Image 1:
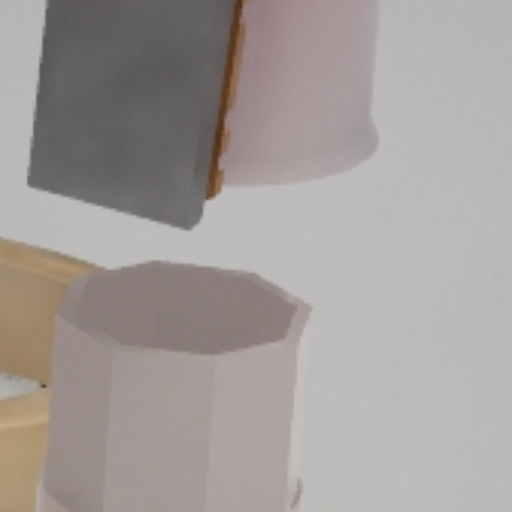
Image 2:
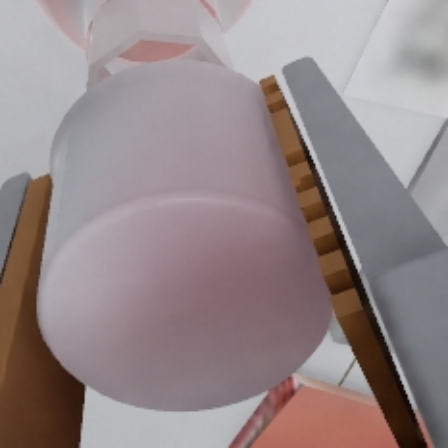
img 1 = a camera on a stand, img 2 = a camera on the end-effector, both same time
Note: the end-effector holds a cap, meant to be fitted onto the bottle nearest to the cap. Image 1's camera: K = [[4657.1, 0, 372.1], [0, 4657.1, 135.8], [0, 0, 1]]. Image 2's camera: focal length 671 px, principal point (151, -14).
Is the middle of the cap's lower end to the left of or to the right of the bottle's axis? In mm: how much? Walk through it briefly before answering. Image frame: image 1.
Leading end at (206, 126), bottle at (184, 309)
Gap along the axis ≈ 19.0 mm
Pushed straight on, it lands at (193, 318)
Its miss has a component of 9.6 px to the right
Scale that way ≈ 10.77 px/mm
Offset = 9.6 / 10.77 = 0.9 mm
Answer: right, 0.9 mm

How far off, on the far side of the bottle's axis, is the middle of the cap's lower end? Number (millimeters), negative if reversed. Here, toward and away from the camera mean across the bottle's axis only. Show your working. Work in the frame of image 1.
Image 1: leading end at (206, 126), bottle at (184, 309)
Image 2: leading end at (173, 167), bottle at (160, 99)
Let g be the gap along the axis, d the offset away from image 1's camera, and s the offset to the right in image 1
s ≈ 0.9 mm
In image 1 it looks 16.9 mm out along the axis: 0.92 g + 0.38 d = 16.9
In image 2 it looks 0.9 mm across the axis (right is positive): -0.77 d - 0.64 s = 0.9
Solving: g = 19.2 mm, d = -1.9 mm
Answer: -1.9

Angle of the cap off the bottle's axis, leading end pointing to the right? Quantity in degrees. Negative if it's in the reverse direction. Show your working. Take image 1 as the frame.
Leading end at (206, 126)
10 mm back along its center line: (214, 22)
If it were straight, that would be at (214, 22)
The difference has a component of 0.0 px to the right
At about 11.04 px/mm, that's 0.0 / 11.04 = 0.0 mm
Its tail end leans asin(0.0 / 10) = 0° that way
Answer: 0
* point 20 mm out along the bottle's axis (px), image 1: (198, 108)
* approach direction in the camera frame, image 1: [-0.08, 0.94, 0.34]
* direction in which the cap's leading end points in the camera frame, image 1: [-0.08, 0.94, 0.33]
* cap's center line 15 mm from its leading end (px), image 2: (182, 258)
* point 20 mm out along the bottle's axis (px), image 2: (168, 185)
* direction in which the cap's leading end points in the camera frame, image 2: [-0.03, -0.40, 0.92]
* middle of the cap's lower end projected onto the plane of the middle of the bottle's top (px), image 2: (164, 88)

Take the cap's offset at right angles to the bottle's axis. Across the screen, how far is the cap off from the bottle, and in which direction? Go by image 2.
0.9 mm to the right

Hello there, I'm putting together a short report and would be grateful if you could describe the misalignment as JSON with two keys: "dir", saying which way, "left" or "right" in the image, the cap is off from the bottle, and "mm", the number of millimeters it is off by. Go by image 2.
{"dir": "right", "mm": 0.9}
